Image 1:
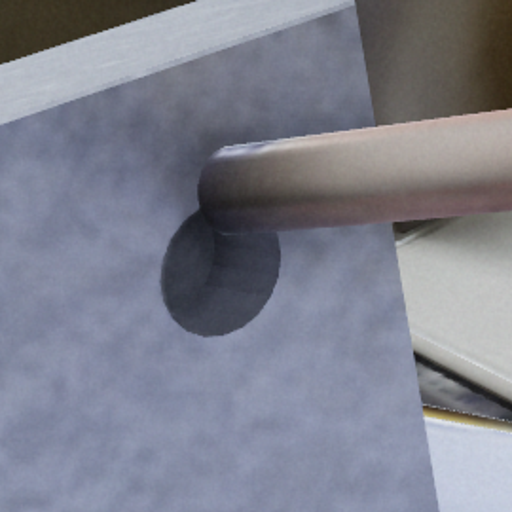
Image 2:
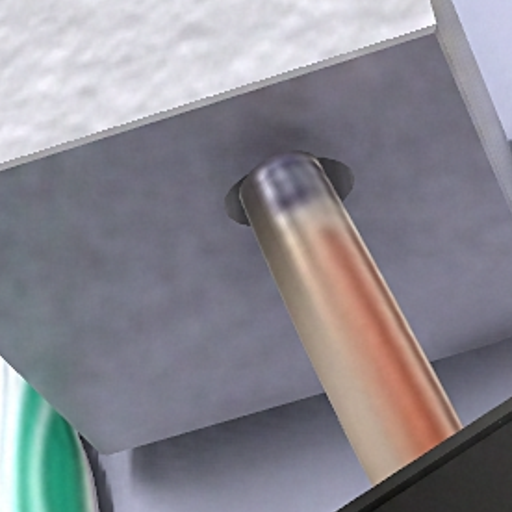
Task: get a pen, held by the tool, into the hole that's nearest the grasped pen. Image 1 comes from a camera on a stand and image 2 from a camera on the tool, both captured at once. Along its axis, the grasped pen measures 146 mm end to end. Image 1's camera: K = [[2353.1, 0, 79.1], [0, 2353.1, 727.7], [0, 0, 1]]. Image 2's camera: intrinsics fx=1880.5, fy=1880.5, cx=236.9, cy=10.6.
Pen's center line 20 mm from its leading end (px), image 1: (382,174)
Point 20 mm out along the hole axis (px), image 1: (337,289)
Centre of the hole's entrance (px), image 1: (221,268)
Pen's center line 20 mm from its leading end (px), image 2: (351,322)
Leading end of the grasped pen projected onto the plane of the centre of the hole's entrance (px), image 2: (274,155)
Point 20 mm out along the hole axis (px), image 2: (321,354)

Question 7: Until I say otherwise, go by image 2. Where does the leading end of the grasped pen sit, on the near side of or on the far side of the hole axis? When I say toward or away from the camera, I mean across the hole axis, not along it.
Near side
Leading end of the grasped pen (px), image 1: (229,191)
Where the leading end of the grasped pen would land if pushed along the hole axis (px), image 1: (212,188)
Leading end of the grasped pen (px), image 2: (279,180)
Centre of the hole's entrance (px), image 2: (289,193)
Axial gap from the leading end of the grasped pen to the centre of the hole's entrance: 3.1 mm

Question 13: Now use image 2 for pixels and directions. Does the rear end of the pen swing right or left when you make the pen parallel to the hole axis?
Left

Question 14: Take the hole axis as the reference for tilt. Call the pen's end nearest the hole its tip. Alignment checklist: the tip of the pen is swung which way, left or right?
left

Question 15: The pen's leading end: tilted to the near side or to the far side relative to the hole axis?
Far side

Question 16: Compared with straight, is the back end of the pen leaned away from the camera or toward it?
Toward the camera

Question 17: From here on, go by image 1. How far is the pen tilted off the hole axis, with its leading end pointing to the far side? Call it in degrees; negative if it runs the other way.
-10.4

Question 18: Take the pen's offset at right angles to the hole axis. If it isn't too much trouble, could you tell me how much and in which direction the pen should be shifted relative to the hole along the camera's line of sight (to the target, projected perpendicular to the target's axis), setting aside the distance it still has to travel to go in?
2.6 mm away from the camera

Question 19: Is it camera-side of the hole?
Yes.
